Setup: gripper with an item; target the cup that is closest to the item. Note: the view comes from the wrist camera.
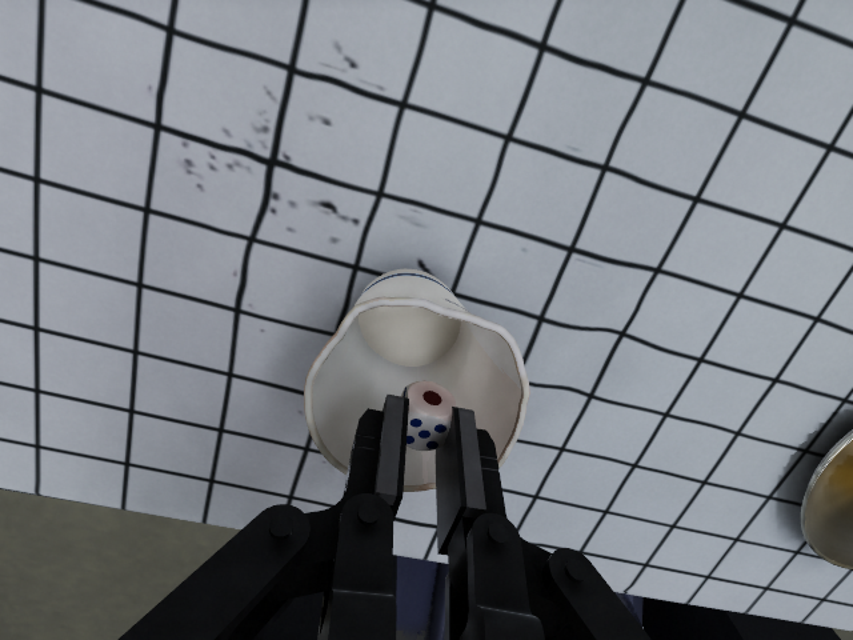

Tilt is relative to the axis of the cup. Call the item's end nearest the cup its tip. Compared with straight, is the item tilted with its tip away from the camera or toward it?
It's tilted with its tip toward the camera.
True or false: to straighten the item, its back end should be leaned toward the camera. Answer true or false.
true
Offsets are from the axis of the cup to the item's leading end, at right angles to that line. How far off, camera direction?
4.0 mm too close to the camera.
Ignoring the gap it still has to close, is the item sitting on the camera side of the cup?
Yes
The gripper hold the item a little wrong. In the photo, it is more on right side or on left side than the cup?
Right side
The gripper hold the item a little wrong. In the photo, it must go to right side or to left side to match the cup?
Left side
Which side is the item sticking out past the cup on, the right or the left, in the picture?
right
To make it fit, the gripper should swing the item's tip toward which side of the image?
Left
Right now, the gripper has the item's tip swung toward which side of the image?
Right
